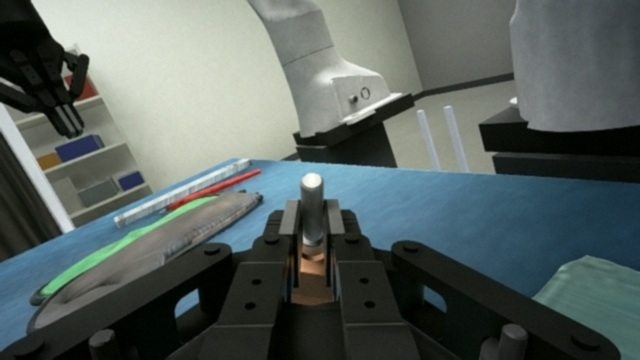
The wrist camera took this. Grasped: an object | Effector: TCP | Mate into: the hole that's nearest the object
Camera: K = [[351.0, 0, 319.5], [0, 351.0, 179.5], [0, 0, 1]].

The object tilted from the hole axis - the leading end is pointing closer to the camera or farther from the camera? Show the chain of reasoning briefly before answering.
If it were straight, the object would be seen about 42° from end-on
It's seen about 31° from end-on
Its tail end leans 42 - 31 = 11° closer to the camera, so its leading end points farther from the camera
Final answer: farther

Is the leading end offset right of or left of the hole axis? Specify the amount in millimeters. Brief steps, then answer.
Leading end at (313,243), hole at (313,248)
Gap along the axis ≈ 6.1 mm
Pushed straight in, it lands at (313,251)
Its miss has a component of 0.1 px left
Scale that way ≈ 1.9 px/mm
Offset = 0.1 / 1.9 = 0.1 mm
Final answer: 0.1 mm left

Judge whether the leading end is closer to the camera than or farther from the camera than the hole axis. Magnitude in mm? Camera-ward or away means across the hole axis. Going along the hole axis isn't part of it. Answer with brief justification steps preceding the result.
Leading end at (313,243), hole at (313,248)
Gap along the axis ≈ 6.1 mm
Pushed straight in, it lands at (313,251)
Its miss has a component of 2.8 px closer to the camera
Scale that way ≈ 1.46 px/mm
Offset = 2.8 / 1.46 = 1.9 mm
Final answer: 1.9 mm closer

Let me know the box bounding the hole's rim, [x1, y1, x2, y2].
[297, 236, 329, 261]

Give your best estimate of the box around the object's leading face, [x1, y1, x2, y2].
[297, 229, 328, 257]

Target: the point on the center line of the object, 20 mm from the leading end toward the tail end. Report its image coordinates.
(312,221)

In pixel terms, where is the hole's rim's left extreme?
(297,248)

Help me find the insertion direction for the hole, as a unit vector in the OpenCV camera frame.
[-0.01, 0.80, 0.61]

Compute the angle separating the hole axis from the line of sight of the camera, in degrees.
42

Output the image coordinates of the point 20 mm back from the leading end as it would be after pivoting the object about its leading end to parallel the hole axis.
(312,214)

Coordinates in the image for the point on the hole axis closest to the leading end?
(313,240)
